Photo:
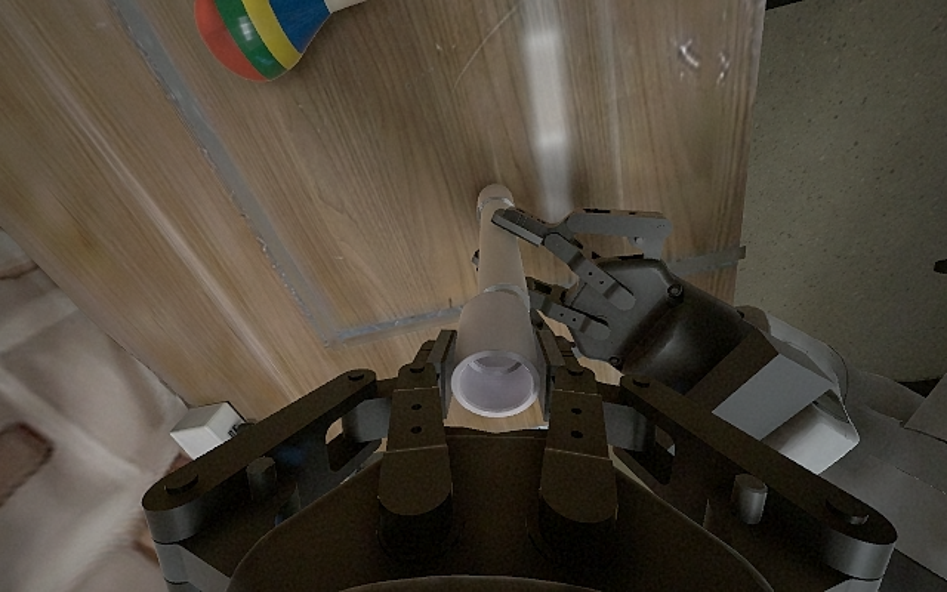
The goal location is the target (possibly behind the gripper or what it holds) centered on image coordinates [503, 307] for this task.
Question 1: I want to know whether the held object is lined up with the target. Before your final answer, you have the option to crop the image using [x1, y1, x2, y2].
[360, 200, 560, 400]
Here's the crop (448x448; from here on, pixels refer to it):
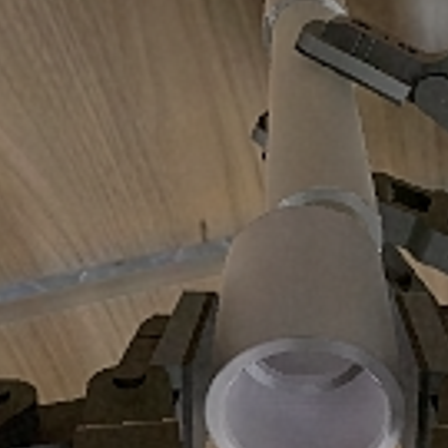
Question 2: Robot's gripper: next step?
Move the held object 4.5 mm to the right and 1.4 mm nearer to the camera. Then guide it straight on.
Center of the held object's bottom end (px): (303, 272)
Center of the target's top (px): (322, 240)
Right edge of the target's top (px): (383, 237)
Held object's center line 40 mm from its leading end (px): (304, 401)
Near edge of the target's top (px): (320, 188)
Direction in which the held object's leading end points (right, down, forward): [0.05, -0.49, 0.87]
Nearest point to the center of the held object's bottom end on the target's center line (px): (324, 266)
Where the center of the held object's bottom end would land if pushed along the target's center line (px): (302, 247)
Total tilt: 2 degrees
